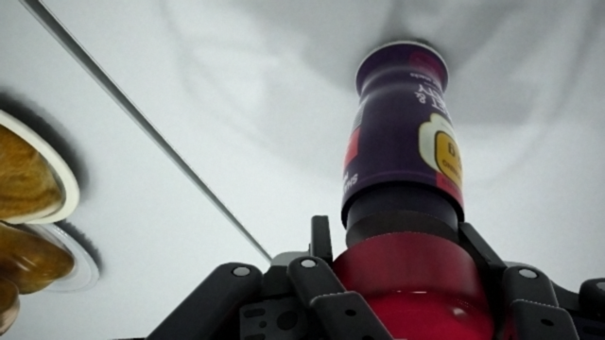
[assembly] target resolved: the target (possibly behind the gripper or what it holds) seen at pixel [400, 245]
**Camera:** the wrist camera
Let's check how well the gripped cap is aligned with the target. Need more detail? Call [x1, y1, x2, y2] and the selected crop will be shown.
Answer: [250, 100, 490, 340]
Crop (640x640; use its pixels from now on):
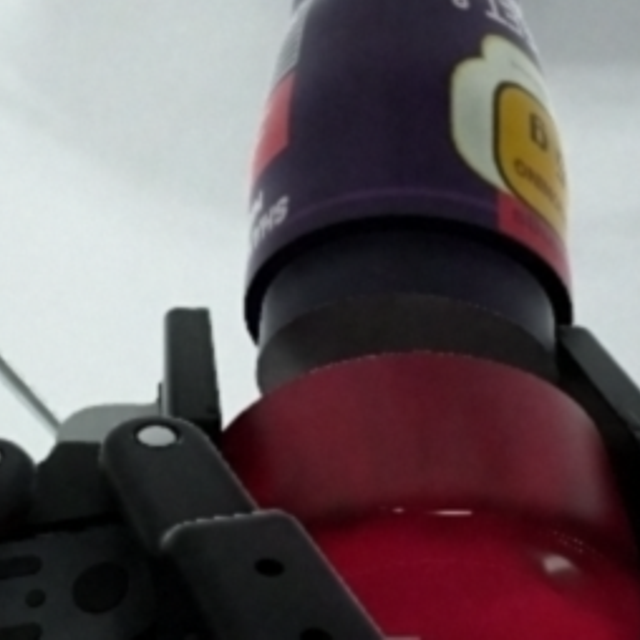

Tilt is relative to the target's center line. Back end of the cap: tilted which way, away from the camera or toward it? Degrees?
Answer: Toward the camera, 8.1°

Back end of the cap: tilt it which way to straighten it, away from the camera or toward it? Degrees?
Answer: Away from the camera, 8.1°

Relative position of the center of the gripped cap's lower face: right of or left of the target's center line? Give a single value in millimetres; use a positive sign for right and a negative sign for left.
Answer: -0.5

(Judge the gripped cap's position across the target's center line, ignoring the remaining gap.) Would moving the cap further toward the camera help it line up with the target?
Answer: No

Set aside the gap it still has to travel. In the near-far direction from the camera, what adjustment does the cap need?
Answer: Move it farther from the camera.

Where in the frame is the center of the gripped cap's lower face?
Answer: (399, 490)

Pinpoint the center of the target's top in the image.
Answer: (403, 386)

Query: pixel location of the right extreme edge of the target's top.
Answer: (560, 392)

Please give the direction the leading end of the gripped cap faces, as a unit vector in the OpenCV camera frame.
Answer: [0.04, -0.61, 0.79]

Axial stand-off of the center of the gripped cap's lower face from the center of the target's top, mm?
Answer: 19.7 mm

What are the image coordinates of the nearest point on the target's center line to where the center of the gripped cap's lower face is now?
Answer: (403, 513)

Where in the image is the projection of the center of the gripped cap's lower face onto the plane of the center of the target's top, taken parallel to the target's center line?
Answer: (399, 362)
